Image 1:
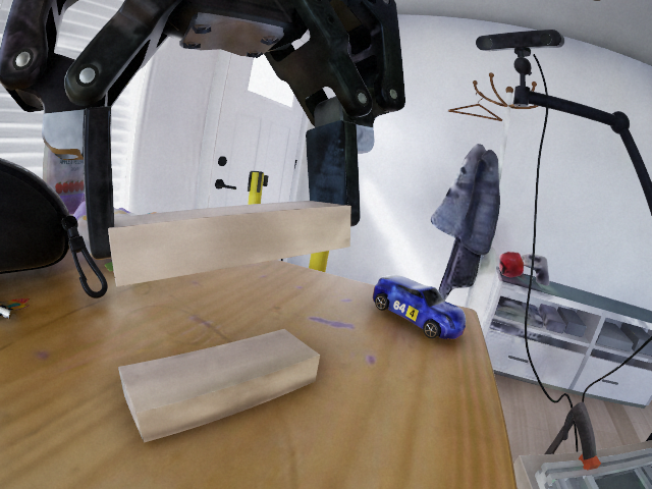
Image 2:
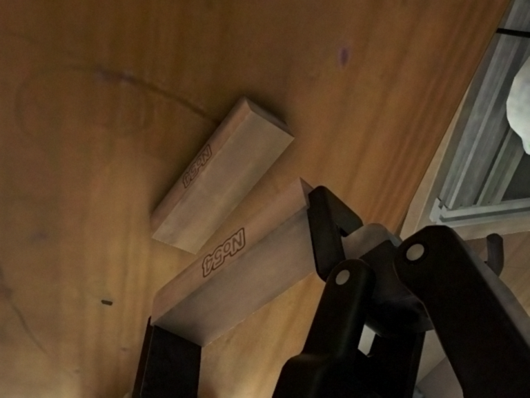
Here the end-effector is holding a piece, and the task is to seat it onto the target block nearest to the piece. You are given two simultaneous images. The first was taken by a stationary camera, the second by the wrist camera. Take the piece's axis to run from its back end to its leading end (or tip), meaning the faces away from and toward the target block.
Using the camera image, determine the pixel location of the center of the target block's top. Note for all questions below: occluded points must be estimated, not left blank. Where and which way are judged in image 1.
[224, 364]

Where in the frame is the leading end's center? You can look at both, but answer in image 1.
[234, 255]

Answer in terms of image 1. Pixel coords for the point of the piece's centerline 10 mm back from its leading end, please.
[233, 224]

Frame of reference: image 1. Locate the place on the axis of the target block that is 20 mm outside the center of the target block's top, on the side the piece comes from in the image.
[225, 317]

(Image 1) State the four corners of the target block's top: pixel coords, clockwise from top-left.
[117, 365], [284, 327], [321, 354], [135, 413]

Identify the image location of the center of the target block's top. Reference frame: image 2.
[220, 189]

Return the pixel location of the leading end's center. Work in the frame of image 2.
[244, 256]

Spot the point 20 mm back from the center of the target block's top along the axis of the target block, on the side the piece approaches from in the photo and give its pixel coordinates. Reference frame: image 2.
[228, 218]

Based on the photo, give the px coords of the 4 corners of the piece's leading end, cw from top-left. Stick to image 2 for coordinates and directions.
[153, 293], [299, 175], [345, 214], [201, 318]

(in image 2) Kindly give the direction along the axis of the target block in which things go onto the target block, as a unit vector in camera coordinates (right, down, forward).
[-0.24, -0.61, 0.76]

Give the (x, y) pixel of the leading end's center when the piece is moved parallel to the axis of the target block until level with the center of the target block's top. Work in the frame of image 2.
[224, 188]

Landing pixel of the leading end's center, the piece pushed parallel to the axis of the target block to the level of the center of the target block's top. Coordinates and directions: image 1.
[229, 364]

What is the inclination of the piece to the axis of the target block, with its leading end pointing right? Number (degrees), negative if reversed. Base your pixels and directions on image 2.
9

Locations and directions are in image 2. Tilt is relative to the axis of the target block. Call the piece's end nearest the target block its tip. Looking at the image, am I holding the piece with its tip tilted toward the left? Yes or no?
No

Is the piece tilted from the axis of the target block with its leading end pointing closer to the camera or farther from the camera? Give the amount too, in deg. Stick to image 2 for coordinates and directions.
2° farther

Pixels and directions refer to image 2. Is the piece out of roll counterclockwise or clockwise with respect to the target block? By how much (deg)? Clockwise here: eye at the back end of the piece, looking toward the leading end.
7° clockwise

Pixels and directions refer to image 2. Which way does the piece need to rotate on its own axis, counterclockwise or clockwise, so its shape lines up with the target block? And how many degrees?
7° counterclockwise
